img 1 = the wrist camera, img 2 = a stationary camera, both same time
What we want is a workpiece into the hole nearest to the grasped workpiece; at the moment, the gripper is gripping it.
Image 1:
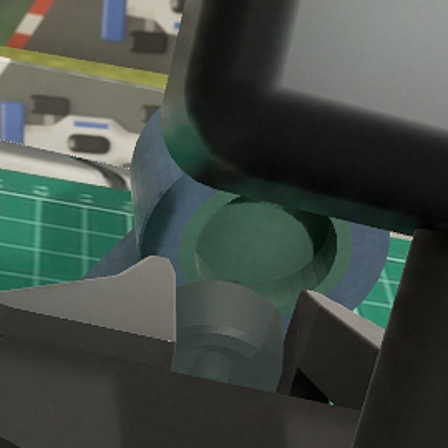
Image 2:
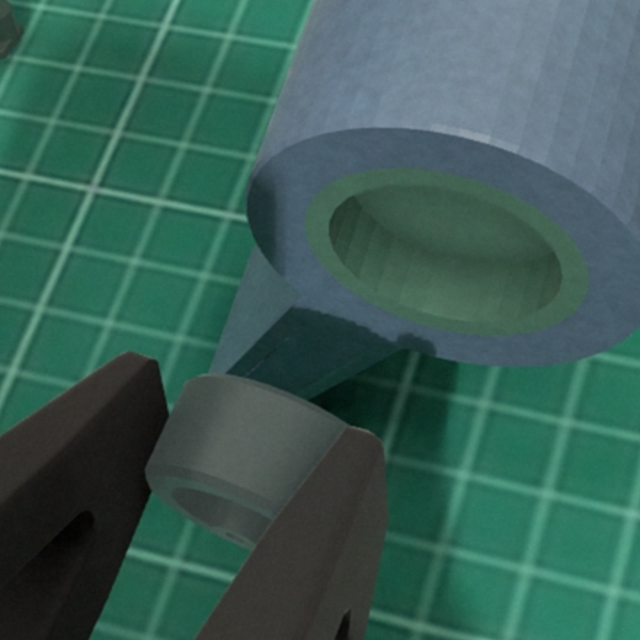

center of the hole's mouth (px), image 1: [266, 251]
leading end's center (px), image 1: [215, 328]
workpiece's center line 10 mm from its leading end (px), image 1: [210, 375]
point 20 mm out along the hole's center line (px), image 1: [284, 324]
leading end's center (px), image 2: [285, 422]
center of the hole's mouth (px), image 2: [443, 256]
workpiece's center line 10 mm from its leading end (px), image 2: [245, 514]
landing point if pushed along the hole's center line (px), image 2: [342, 247]
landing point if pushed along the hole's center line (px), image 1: [201, 249]
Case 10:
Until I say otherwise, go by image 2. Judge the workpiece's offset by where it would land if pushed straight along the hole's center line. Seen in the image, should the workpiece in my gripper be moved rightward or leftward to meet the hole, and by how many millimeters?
Rightward, 10 mm
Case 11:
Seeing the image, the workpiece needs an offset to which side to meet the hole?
The right
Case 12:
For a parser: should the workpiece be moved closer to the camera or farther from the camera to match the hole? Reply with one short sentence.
It should be moved closer to the camera.
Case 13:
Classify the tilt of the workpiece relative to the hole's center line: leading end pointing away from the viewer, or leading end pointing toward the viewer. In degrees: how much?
10° toward
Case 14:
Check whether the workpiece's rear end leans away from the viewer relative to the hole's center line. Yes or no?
yes
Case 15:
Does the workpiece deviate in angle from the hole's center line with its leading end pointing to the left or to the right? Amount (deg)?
6° right
